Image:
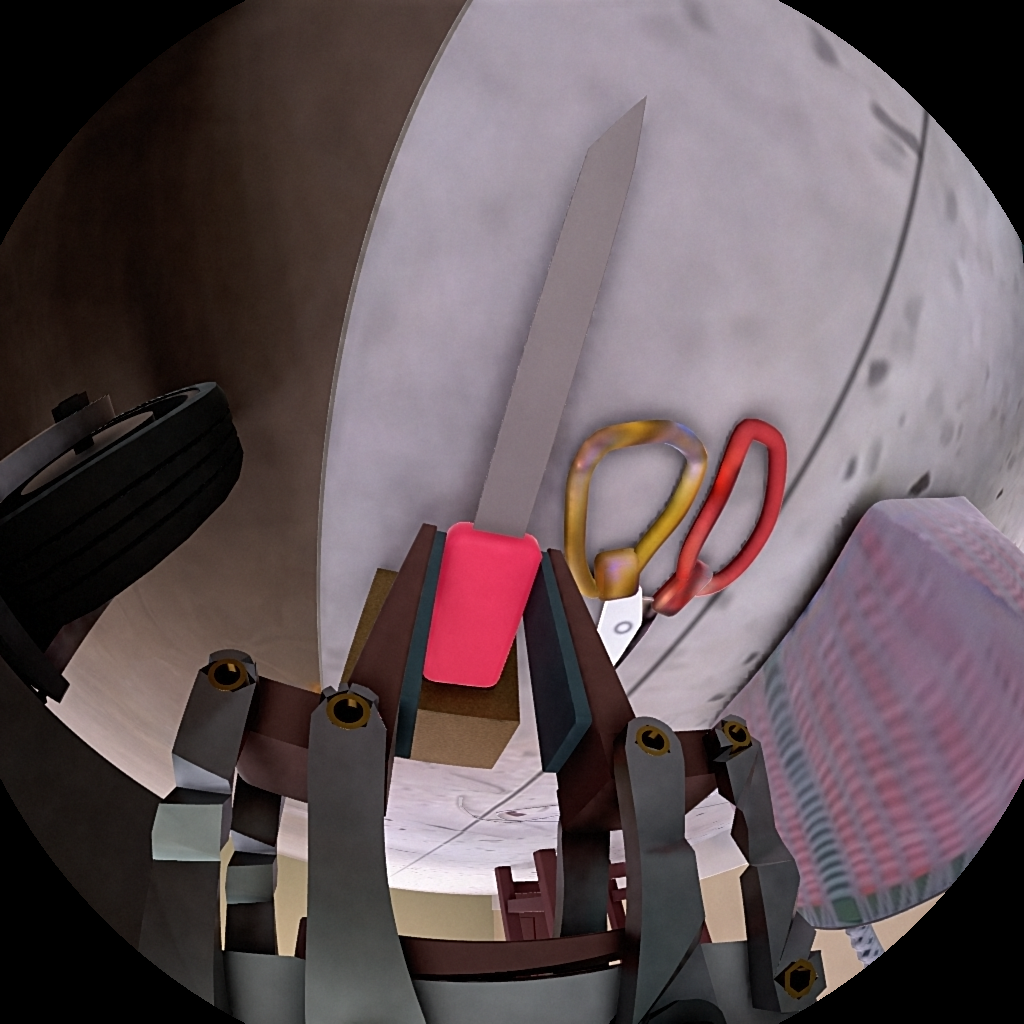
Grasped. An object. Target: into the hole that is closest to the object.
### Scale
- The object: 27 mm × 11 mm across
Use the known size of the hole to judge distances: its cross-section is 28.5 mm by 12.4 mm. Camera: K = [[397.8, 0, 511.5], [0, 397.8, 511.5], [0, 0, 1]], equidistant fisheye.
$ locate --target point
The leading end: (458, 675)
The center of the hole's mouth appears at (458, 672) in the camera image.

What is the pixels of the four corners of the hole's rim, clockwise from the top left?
(423, 653), (496, 664), (496, 691), (419, 680)

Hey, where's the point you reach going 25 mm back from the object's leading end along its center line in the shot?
(472, 624)

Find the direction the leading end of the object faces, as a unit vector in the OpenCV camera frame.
[-0.26, 0.89, 0.38]

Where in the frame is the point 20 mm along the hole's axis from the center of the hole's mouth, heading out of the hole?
(467, 641)

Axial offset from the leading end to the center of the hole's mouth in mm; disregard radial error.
7.4 mm

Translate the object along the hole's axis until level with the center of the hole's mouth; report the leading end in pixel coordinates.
(455, 686)

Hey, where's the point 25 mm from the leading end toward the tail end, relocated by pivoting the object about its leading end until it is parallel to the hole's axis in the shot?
(470, 632)

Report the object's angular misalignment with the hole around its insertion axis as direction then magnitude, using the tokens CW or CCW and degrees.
CCW 3

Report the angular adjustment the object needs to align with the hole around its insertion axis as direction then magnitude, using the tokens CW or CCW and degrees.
CW 3

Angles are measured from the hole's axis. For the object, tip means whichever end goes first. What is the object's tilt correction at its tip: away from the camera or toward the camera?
The tip needs 9° away from the camera.

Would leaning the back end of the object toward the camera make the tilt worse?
No

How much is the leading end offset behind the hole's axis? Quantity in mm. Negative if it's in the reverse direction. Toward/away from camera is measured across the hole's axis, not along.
-6.5

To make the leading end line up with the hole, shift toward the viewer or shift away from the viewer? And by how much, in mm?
6.5 mm away

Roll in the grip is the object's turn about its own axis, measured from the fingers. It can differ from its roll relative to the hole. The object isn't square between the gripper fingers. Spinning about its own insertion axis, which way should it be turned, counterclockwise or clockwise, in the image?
clockwise

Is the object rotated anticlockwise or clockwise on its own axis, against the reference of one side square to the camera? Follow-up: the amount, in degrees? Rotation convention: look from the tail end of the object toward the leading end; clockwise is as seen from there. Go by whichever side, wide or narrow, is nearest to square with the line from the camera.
12 deg anticlockwise
